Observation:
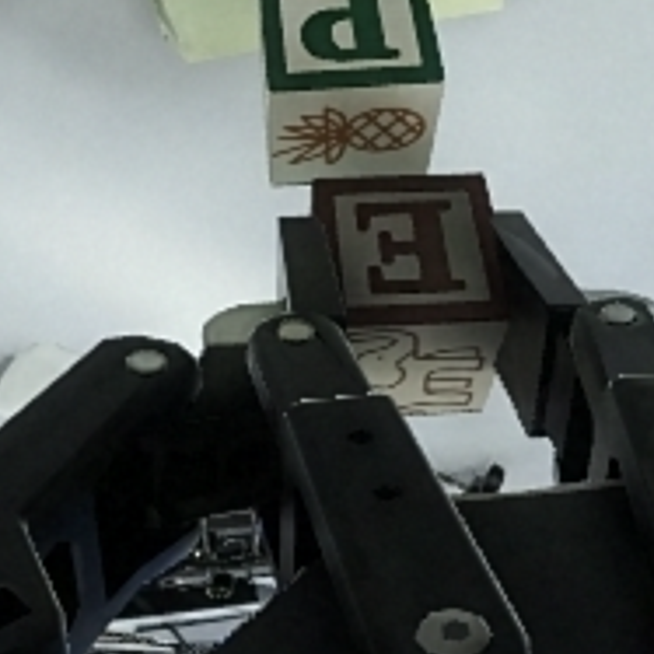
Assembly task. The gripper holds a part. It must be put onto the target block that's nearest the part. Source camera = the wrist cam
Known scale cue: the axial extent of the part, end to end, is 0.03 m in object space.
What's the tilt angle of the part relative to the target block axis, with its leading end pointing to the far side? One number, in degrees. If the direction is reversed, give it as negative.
9

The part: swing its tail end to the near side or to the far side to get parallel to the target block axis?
far side

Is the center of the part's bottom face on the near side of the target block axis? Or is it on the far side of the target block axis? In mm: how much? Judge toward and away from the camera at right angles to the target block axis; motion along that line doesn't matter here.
13 mm to the far side

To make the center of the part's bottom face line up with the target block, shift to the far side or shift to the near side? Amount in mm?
13 mm to the near side
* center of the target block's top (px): (353, 137)
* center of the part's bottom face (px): (391, 230)
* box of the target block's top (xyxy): [266, 79, 448, 188]
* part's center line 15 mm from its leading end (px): (400, 299)
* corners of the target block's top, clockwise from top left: (266, 90), (448, 79), (428, 178), (269, 188)
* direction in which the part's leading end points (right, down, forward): [0.01, -0.72, 0.70]
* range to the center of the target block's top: 18.1 cm
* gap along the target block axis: 12 mm
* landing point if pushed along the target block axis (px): (382, 172)
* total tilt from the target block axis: 9°
